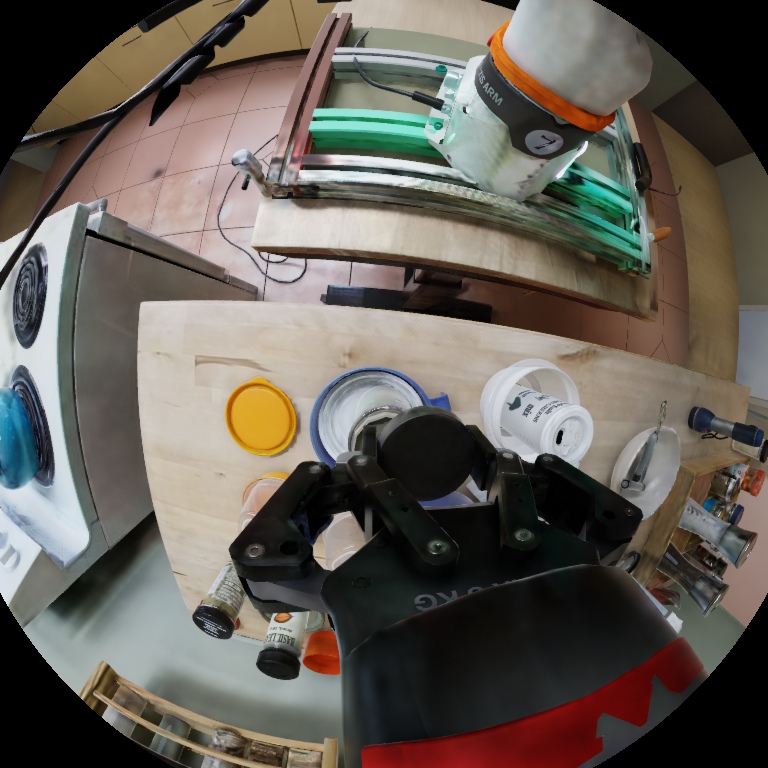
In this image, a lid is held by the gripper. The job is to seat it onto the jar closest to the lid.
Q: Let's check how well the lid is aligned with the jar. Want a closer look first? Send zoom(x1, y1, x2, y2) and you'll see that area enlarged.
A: zoom(310, 300, 530, 520)
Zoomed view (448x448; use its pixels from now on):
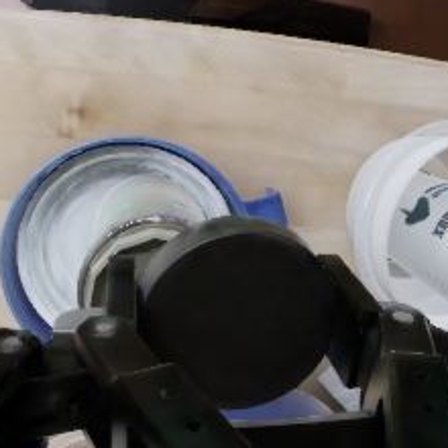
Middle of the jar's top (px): x=159, y=306
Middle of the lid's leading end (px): x=232, y=305
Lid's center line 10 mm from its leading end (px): x=239, y=323
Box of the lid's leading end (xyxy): [135, 214, 323, 385]
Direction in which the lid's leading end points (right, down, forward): [-0.06, -0.23, 0.97]
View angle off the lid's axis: 28.1°
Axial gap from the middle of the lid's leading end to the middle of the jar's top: 20.1 mm
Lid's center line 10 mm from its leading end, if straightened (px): x=238, y=320
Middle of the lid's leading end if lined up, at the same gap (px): x=163, y=333
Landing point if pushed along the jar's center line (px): x=220, y=281
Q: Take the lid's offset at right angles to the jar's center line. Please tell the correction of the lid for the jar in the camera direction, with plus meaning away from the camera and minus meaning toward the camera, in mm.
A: +2.0 mm
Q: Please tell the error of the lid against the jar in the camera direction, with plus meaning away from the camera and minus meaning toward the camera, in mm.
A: -2.0 mm
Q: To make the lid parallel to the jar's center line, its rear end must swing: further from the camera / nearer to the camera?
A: Nearer
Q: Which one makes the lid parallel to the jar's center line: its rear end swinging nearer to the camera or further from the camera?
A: Nearer
